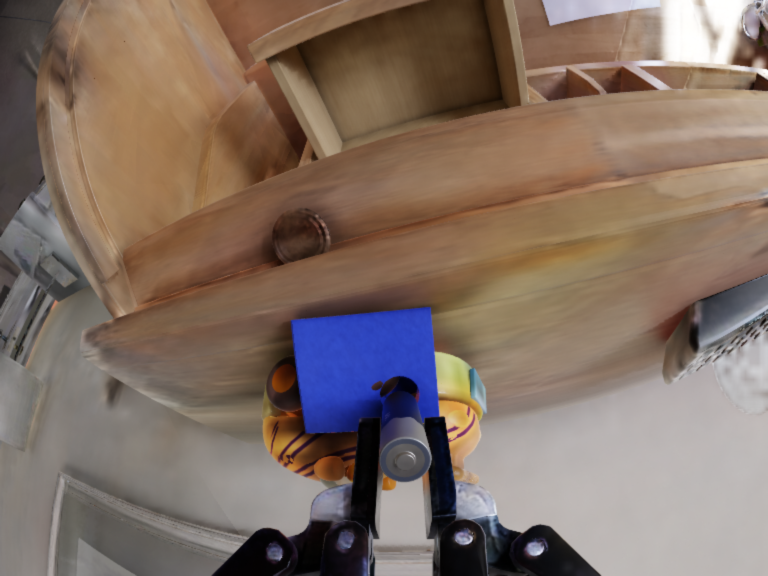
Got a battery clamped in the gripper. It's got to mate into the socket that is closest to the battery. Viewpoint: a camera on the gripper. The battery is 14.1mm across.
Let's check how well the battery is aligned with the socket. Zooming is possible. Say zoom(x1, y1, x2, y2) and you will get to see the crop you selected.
zoom(350, 360, 470, 480)
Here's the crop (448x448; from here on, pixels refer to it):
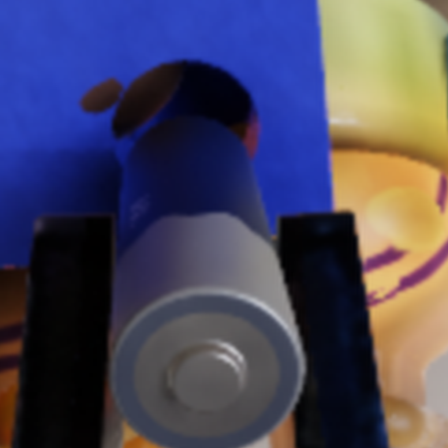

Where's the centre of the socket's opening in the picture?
(185, 131)

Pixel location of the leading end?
(187, 176)

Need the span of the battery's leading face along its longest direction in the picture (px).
131 px

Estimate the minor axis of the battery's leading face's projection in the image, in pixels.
121 px

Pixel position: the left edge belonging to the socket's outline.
(111, 135)

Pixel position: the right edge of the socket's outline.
(259, 125)

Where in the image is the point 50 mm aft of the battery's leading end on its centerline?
(206, 381)

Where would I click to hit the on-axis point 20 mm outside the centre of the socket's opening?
(189, 189)

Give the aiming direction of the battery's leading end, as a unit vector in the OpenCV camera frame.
[0.02, 0.05, 1.00]

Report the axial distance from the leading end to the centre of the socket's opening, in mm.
2.0 mm

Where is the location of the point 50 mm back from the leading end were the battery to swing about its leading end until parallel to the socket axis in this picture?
(201, 391)

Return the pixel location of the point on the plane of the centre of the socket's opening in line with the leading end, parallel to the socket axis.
(187, 171)

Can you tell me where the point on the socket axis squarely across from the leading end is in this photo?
(186, 136)

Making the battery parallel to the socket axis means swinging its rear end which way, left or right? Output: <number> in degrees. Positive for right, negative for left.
0

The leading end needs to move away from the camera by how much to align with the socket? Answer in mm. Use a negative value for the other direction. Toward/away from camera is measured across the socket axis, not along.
-4.7

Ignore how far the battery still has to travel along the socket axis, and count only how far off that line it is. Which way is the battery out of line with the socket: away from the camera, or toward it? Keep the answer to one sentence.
It is out of line away from the camera.
